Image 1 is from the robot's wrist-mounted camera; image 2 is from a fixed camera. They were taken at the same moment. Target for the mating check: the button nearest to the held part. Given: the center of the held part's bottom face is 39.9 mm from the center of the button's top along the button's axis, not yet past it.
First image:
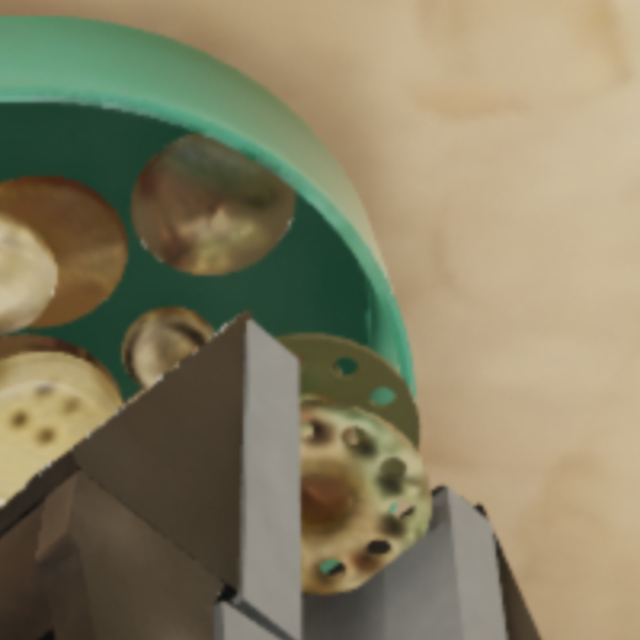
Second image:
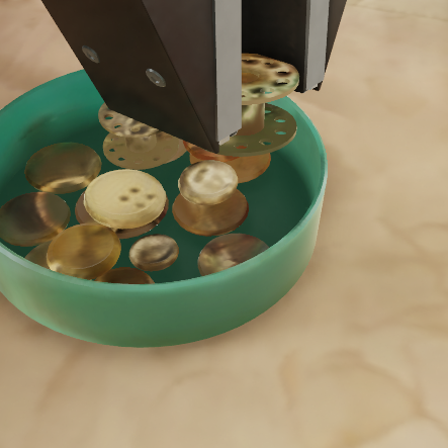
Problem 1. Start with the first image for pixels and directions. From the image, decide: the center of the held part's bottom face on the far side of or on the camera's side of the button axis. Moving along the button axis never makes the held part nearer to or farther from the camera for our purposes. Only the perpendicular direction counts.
Far side
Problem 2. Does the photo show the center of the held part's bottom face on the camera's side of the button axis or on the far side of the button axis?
Far side
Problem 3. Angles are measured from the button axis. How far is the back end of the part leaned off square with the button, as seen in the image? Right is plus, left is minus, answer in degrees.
-7°
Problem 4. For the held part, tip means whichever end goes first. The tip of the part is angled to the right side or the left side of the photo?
It is angled to the right side.
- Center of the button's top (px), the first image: (214, 208)
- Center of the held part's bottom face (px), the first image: (310, 425)
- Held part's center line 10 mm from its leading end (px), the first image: (311, 494)
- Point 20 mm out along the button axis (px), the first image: (235, 310)
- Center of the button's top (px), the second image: (237, 258)
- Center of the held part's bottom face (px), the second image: (242, 128)
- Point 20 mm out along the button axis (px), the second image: (238, 192)
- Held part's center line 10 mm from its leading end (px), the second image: (242, 80)
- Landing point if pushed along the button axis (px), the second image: (238, 274)
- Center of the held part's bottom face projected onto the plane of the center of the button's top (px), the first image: (258, 207)
